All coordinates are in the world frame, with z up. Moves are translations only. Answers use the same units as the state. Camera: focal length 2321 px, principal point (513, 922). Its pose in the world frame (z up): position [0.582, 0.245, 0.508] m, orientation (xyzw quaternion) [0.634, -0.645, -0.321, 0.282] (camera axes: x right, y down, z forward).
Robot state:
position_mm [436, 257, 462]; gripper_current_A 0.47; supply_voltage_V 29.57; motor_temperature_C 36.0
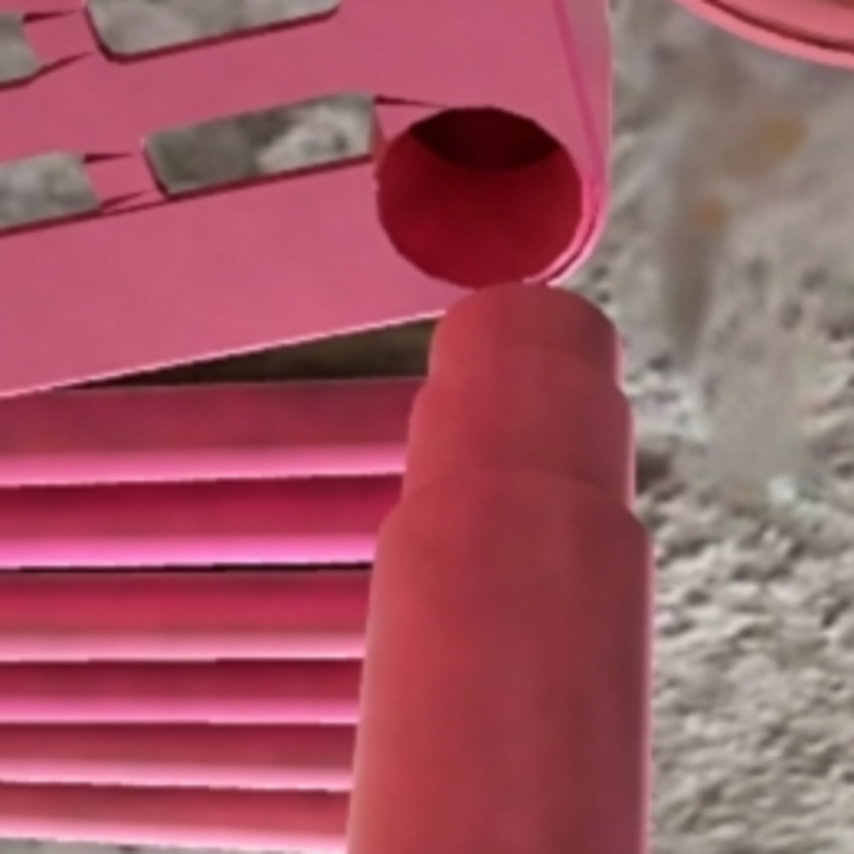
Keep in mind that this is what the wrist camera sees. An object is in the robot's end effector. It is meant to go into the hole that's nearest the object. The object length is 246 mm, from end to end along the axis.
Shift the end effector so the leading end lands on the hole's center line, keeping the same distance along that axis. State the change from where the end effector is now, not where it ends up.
[-2, 6, 0]
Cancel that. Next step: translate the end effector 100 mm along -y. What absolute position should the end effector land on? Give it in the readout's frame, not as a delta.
[436, 157, 462]
